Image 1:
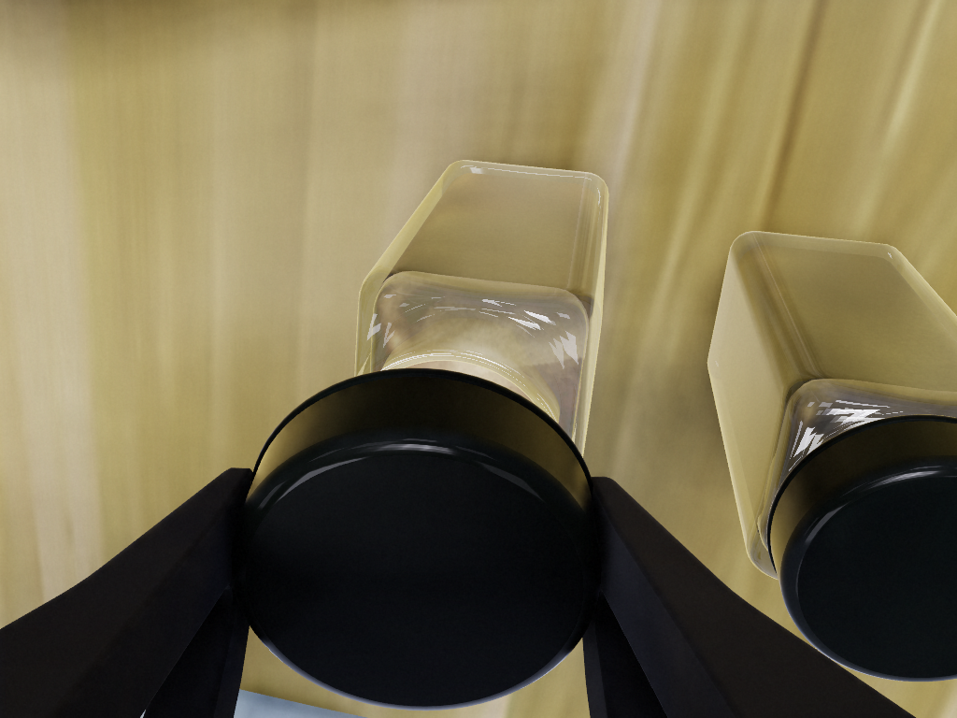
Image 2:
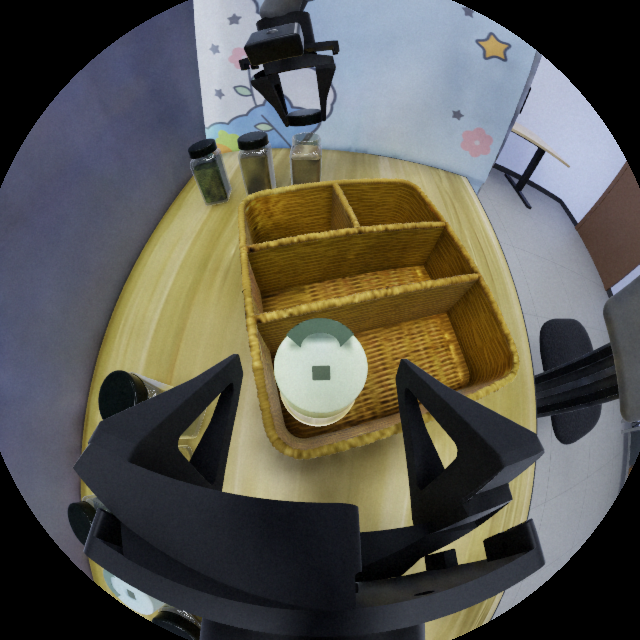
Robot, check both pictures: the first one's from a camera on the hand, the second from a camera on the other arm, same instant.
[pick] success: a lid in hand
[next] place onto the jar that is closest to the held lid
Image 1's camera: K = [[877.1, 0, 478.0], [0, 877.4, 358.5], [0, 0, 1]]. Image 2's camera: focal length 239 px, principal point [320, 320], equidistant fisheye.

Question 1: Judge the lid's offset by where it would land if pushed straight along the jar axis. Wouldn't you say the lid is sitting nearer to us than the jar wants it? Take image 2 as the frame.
Yes
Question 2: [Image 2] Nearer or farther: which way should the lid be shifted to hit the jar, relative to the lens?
Farther
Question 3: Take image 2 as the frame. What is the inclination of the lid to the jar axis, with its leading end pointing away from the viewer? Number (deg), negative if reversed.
-4
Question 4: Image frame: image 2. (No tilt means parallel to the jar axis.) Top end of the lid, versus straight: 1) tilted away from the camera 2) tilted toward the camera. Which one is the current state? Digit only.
1
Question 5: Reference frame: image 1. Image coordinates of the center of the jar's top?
[452, 455]
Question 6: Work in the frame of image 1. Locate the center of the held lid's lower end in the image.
[423, 514]
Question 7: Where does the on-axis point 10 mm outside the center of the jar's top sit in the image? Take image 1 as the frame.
[440, 492]
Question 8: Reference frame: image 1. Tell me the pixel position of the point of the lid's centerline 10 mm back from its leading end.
[417, 570]
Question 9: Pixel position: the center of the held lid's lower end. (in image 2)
[305, 121]
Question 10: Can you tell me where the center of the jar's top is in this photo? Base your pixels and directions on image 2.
[306, 136]
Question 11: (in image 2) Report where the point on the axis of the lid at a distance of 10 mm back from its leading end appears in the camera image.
[304, 114]
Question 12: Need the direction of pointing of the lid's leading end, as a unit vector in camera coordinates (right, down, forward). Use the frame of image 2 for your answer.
[0.10, 0.46, 0.88]
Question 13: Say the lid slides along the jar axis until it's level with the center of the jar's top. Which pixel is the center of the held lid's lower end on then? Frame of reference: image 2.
[305, 138]
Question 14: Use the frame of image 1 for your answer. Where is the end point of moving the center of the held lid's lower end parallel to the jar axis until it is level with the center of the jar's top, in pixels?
[455, 417]
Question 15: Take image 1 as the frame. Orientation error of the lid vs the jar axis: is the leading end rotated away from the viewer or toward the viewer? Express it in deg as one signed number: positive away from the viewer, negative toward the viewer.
-1
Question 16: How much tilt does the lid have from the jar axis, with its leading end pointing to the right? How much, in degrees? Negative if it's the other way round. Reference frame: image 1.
-8
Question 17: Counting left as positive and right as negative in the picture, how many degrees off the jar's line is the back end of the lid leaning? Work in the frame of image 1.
-8°
